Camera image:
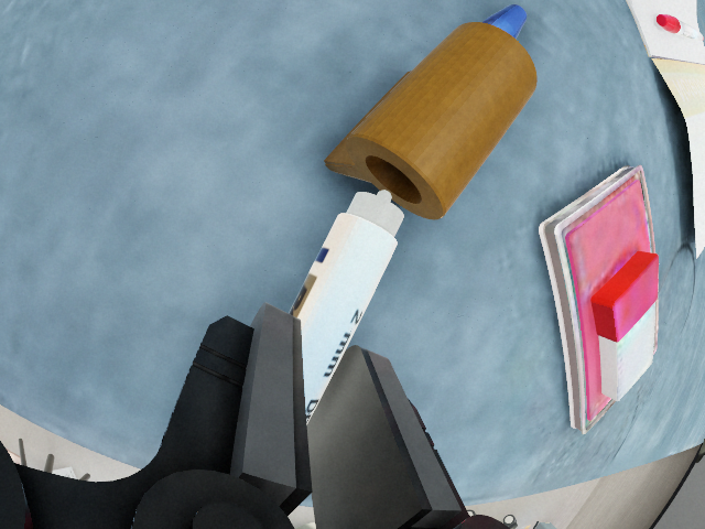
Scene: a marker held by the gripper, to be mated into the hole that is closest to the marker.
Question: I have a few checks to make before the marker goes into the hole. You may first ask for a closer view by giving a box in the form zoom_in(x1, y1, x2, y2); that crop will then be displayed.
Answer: zoom_in(160, 100, 470, 410)
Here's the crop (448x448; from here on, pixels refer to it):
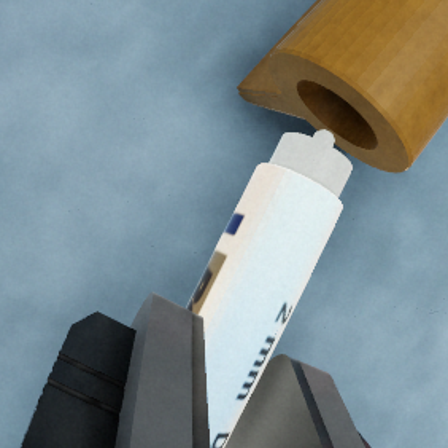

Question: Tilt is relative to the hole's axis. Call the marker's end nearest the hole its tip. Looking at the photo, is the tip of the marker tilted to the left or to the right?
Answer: To the left.

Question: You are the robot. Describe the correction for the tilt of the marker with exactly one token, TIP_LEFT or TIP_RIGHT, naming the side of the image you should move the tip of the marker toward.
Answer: TIP_RIGHT

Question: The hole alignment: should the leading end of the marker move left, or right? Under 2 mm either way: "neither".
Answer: neither

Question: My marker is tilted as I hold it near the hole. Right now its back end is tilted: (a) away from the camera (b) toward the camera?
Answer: b
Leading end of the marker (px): (328, 131)
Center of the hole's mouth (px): (336, 115)
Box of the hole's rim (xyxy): [296, 80, 377, 149]
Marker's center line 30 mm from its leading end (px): (232, 323)
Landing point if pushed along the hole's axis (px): (339, 118)
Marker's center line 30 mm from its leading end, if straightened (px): (193, 296)
